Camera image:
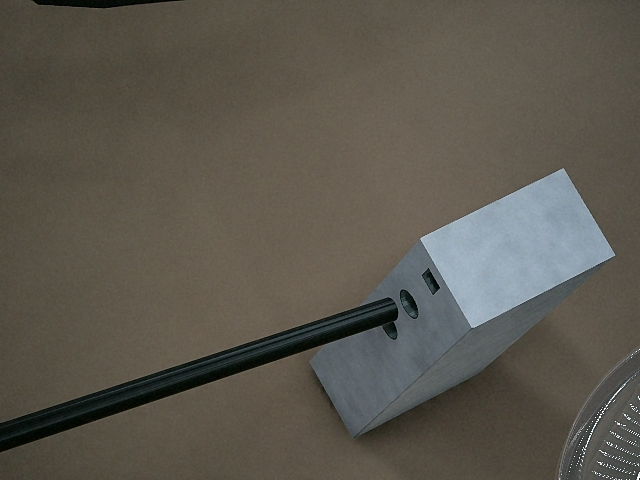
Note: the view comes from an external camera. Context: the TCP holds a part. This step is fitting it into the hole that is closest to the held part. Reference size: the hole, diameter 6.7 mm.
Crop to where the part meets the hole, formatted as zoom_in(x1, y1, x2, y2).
zoom_in(290, 210, 480, 400)
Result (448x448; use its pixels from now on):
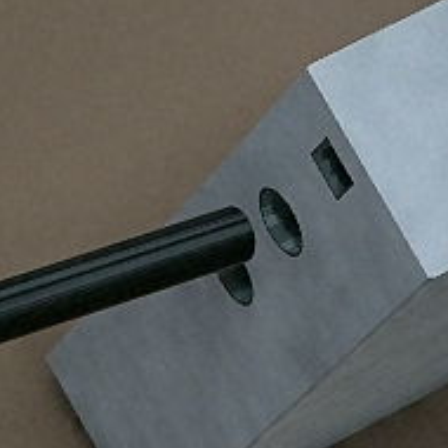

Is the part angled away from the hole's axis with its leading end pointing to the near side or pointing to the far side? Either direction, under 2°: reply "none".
Far side

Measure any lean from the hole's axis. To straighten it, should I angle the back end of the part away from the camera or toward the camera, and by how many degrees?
Away from the camera, 11.5 degrees

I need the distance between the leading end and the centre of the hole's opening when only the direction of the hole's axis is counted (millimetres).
3

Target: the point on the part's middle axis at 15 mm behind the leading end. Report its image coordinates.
(116, 274)

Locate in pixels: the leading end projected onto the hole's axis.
(251, 236)

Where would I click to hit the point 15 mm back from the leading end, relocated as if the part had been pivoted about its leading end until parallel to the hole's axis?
(110, 297)

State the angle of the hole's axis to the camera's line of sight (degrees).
66.0

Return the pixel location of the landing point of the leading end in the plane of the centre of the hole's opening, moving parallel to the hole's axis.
(265, 219)

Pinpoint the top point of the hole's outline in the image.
(265, 190)

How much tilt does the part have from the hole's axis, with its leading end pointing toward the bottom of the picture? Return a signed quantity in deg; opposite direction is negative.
+6.8

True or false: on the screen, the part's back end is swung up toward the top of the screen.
True

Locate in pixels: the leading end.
(237, 234)

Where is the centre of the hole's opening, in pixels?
(280, 222)

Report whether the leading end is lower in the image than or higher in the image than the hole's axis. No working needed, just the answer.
Higher

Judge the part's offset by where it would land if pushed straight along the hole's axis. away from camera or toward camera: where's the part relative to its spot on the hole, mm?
away from camera, 3 mm

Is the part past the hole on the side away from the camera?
Yes

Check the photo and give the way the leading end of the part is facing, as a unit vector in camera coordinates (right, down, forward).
[0.80, -0.24, 0.55]
